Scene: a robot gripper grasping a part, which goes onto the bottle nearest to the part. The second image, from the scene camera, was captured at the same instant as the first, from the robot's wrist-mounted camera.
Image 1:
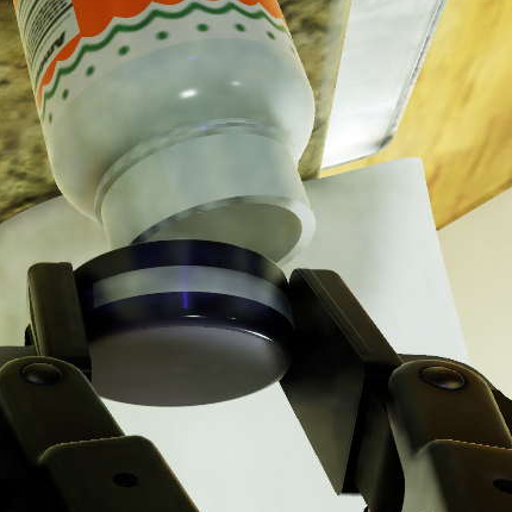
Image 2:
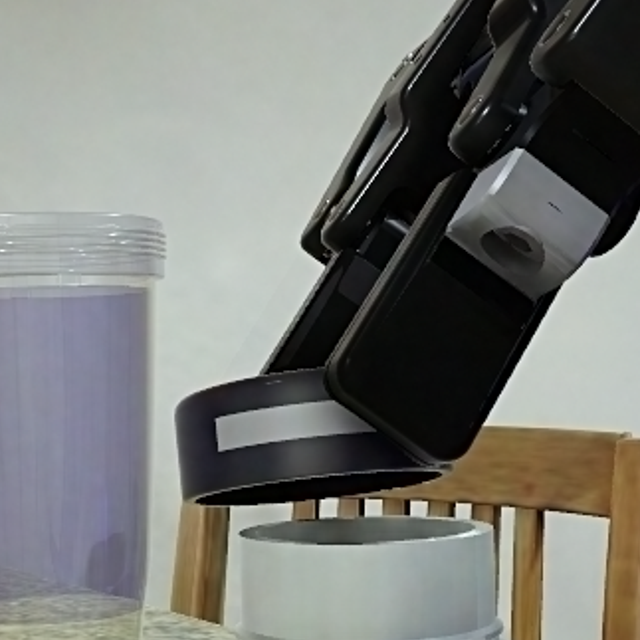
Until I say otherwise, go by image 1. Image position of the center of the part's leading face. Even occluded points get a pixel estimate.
[171, 293]
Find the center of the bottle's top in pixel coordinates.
[214, 251]
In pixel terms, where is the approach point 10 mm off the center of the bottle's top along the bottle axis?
[229, 301]
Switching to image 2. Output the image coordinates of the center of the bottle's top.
[365, 529]
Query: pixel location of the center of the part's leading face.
[318, 488]
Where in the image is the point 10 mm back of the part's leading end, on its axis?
[311, 421]
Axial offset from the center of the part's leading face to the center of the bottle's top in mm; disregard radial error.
5.3 mm
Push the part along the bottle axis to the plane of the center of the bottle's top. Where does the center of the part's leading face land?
[319, 525]
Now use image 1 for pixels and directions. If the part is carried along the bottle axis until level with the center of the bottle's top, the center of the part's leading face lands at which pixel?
[164, 267]
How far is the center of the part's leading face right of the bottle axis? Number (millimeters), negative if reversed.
-9.3
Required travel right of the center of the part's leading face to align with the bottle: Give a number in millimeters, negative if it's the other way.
9.3
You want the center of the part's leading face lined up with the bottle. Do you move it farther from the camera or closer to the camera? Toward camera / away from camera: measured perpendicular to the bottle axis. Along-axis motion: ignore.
closer
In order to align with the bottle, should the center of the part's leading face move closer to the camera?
yes
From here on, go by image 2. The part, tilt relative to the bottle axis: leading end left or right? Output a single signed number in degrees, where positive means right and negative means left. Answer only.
5
